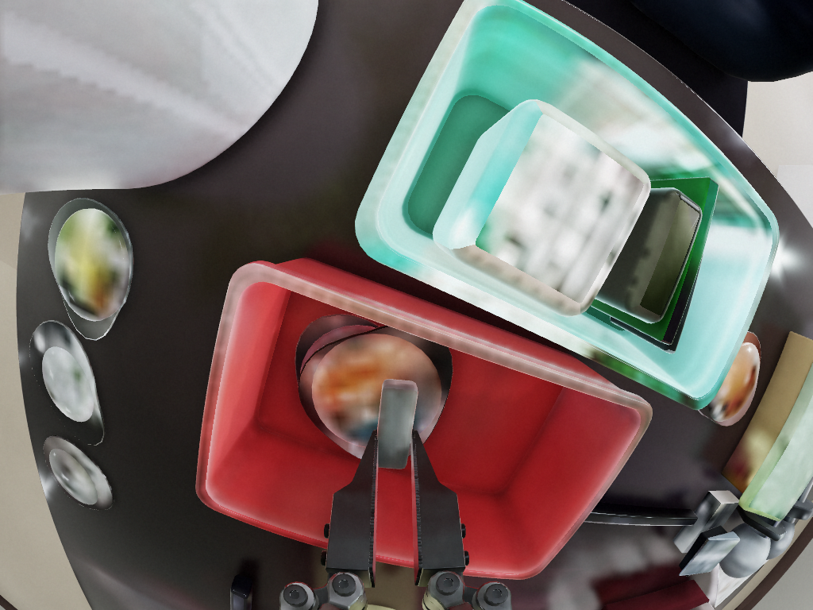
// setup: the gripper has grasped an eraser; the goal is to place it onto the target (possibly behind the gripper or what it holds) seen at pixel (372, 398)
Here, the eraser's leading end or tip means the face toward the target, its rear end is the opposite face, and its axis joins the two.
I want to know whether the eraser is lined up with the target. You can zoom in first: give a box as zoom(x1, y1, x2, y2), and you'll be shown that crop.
zoom(260, 250, 530, 520)
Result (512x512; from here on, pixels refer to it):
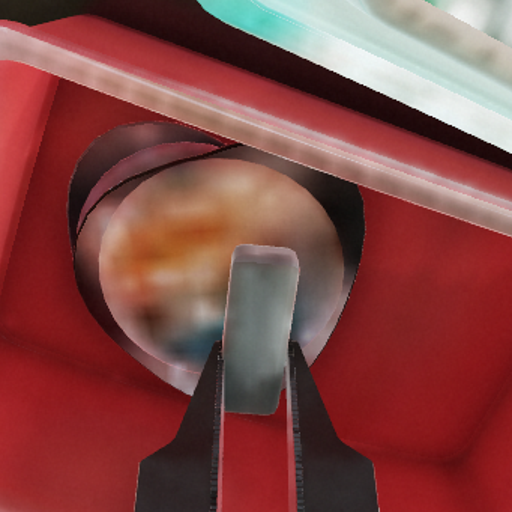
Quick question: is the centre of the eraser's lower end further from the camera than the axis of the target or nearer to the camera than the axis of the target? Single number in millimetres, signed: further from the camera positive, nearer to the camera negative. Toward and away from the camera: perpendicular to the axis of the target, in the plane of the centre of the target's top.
+2.1
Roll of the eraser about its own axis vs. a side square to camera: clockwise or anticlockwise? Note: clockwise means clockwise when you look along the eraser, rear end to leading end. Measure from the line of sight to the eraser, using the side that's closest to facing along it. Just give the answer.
clockwise
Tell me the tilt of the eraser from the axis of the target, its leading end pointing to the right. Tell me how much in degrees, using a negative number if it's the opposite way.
0
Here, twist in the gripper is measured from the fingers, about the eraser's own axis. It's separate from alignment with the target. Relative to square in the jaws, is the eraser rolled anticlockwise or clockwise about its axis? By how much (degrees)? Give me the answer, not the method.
6° clockwise
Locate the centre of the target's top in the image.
[213, 281]
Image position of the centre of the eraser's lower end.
[255, 322]
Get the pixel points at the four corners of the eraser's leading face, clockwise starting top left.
[234, 239], [296, 245], [274, 394], [217, 389]
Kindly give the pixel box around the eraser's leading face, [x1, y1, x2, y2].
[217, 239, 296, 394]
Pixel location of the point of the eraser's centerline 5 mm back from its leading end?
[255, 334]
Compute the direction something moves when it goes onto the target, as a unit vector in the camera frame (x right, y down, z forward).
[-0.05, -0.23, 0.97]
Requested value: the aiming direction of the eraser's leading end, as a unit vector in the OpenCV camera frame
[-0.05, -0.22, 0.98]
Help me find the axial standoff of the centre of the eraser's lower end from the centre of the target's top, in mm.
13.0
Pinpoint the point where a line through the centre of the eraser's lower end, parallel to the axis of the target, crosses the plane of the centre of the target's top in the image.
[254, 291]
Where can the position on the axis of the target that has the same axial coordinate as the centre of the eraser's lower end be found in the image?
[210, 311]
